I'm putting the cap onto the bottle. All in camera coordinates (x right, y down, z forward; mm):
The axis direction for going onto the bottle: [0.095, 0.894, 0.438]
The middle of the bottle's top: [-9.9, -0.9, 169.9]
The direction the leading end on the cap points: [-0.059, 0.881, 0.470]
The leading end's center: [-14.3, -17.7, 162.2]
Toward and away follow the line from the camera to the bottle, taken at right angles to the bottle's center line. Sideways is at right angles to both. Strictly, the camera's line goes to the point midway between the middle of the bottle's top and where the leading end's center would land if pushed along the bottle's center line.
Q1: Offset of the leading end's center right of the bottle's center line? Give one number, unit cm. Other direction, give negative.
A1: -0.25
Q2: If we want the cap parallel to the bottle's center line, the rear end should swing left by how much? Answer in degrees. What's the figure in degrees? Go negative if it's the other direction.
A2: 9
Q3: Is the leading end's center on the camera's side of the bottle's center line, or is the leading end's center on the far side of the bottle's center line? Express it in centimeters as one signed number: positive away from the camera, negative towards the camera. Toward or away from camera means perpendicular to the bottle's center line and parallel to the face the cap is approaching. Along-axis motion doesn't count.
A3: 0.08
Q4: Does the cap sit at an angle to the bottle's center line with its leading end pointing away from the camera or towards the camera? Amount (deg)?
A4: 3° away
